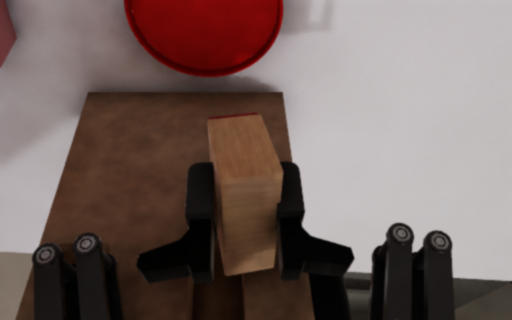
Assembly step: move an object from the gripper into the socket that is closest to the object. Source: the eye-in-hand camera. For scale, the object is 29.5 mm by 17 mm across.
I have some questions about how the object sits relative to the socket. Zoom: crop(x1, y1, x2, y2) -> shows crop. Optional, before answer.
crop(50, 30, 330, 310)
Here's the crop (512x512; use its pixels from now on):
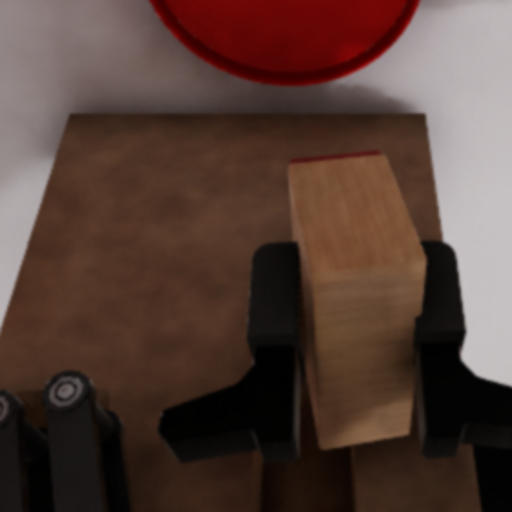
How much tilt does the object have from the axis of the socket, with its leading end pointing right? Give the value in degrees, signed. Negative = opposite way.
1
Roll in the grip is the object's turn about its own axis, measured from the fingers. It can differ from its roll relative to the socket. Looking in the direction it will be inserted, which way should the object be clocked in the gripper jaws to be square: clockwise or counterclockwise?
Clockwise
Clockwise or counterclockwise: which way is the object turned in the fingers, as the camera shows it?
counterclockwise
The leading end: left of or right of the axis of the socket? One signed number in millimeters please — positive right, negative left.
9.6
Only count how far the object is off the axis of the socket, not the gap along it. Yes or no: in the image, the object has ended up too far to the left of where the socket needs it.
No
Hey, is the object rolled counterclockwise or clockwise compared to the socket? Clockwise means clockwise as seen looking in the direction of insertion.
Counterclockwise
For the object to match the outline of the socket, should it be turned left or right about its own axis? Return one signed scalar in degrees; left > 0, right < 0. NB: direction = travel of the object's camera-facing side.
9
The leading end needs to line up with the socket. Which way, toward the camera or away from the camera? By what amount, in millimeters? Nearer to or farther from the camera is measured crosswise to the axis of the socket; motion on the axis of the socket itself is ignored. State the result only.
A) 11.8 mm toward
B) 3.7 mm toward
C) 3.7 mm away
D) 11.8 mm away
A
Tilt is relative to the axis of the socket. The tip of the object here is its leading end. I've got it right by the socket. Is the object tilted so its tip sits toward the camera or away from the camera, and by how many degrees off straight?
Tip toward the camera, 11°
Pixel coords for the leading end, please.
[350, 380]
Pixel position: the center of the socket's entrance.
[303, 457]
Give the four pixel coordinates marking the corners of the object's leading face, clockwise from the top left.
[298, 331], [376, 319], [410, 436], [319, 452]
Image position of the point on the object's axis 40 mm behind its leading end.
[351, 226]
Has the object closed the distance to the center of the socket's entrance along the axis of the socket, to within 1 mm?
No
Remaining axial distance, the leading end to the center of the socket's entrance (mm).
9.4 mm
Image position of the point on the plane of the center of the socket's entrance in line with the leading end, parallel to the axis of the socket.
[350, 401]
